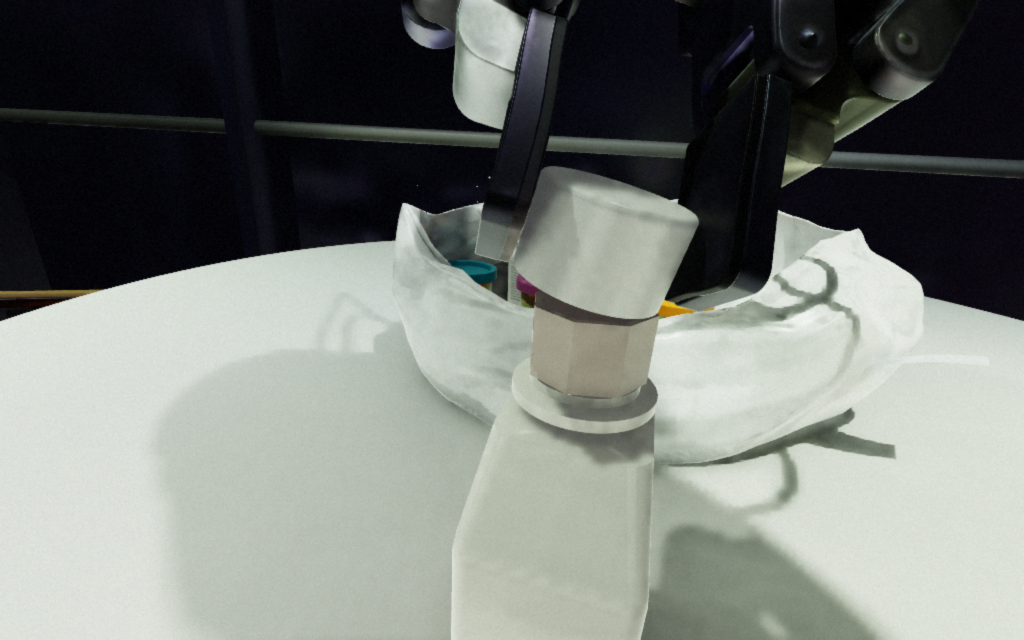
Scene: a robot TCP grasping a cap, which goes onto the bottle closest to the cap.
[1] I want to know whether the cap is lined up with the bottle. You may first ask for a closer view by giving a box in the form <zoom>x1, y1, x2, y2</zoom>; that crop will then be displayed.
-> <zoom>490, 90, 770, 370</zoom>
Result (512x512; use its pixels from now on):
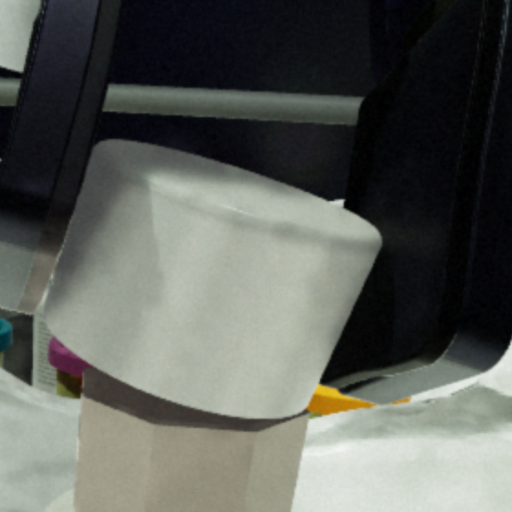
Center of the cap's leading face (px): [175, 346]
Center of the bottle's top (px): [190, 388]
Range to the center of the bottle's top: 8.6 cm
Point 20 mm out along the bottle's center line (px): [215, 196]
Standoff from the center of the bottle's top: 4 mm
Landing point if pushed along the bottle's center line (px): [171, 380]

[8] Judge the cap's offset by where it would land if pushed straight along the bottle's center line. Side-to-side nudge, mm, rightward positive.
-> 2 mm

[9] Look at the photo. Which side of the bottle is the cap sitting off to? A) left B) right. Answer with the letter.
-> A

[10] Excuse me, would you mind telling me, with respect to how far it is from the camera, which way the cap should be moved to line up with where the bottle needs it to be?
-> Nearer the camera

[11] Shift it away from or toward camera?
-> Toward

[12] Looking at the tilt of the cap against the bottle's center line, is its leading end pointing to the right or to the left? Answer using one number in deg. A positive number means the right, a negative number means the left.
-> -13

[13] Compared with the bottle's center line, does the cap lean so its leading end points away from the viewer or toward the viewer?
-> Away

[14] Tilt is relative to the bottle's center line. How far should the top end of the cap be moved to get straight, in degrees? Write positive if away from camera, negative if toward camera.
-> +5°
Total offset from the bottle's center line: 3 mm
